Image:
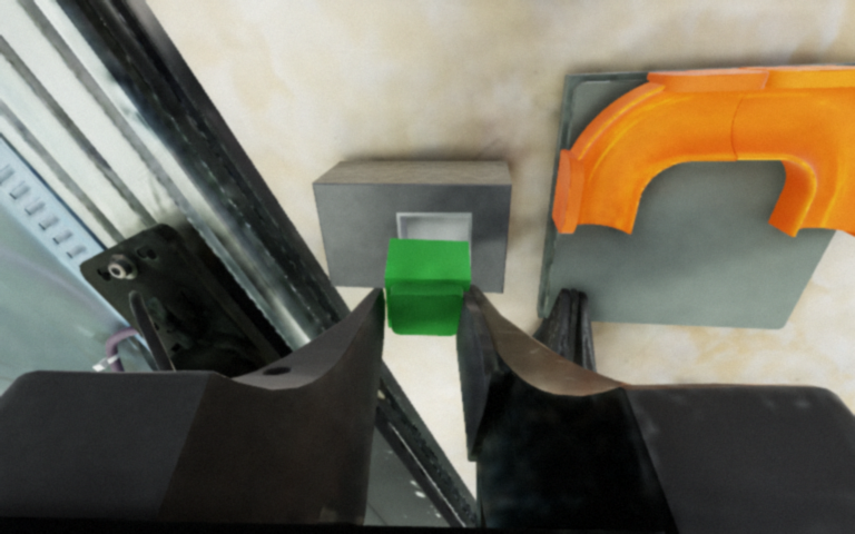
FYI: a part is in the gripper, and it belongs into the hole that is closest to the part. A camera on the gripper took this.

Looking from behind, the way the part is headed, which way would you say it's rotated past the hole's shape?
Clockwise.

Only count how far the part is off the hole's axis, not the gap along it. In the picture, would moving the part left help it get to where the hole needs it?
No

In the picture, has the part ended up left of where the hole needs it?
Yes

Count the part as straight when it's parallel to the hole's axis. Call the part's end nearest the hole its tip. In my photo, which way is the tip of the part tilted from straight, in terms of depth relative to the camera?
Toward the camera

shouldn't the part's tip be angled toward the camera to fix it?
no

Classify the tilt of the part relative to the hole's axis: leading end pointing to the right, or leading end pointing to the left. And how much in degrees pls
Left, 10°

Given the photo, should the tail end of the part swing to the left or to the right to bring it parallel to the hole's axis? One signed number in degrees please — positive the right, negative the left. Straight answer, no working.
-10

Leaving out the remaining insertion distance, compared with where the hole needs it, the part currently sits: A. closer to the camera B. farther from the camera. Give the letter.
A

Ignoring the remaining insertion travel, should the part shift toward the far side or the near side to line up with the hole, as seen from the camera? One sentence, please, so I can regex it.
It should shift toward the far side.

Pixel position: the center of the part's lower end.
[427, 266]

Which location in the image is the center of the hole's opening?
[434, 248]

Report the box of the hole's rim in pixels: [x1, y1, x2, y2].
[399, 215, 468, 280]

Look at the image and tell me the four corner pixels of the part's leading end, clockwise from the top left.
[389, 236], [468, 239], [459, 291], [392, 289]

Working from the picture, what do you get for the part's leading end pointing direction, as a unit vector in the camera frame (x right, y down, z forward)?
[0.01, -0.75, 0.66]

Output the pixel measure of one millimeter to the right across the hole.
2.2

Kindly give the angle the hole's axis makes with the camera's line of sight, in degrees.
28°

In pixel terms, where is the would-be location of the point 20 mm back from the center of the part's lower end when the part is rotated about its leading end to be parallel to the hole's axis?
[420, 293]

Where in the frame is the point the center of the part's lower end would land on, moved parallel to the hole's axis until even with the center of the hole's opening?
[434, 241]
